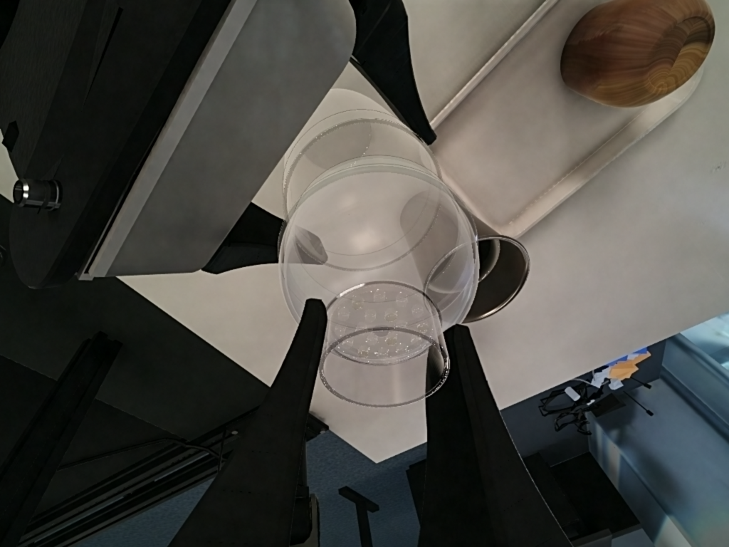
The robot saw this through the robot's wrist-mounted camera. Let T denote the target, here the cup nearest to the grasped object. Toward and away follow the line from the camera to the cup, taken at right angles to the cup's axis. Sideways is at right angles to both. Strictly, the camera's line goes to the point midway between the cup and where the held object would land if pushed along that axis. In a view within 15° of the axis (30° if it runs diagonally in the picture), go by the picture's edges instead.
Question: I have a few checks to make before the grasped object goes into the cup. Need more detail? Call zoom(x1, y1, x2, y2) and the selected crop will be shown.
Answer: zoom(110, 40, 550, 480)
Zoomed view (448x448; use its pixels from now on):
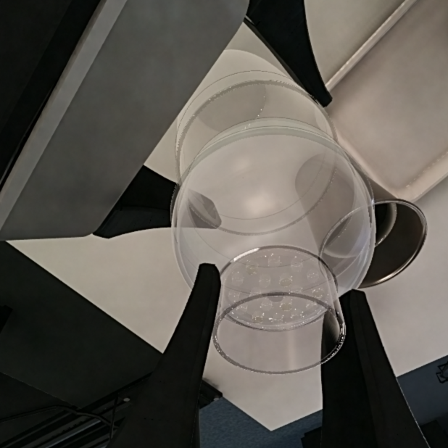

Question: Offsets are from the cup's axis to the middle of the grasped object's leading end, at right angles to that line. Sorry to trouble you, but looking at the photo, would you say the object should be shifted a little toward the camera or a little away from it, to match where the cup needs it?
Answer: toward

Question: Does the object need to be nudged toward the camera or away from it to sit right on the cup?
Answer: Toward it

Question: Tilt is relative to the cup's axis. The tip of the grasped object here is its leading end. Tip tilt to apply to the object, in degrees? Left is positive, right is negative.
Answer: +10°
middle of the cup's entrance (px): [259, 168]
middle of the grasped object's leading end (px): [270, 203]
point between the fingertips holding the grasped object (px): [278, 291]
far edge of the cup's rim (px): [284, 226]
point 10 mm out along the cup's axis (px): [263, 177]
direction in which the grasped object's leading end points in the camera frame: [0.00, -0.61, 0.79]
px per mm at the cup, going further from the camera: 1.7
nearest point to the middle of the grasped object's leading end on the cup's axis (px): [269, 191]
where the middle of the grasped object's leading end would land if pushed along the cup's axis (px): [260, 179]
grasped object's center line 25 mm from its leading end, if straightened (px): [283, 233]
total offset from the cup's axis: 0.6 cm
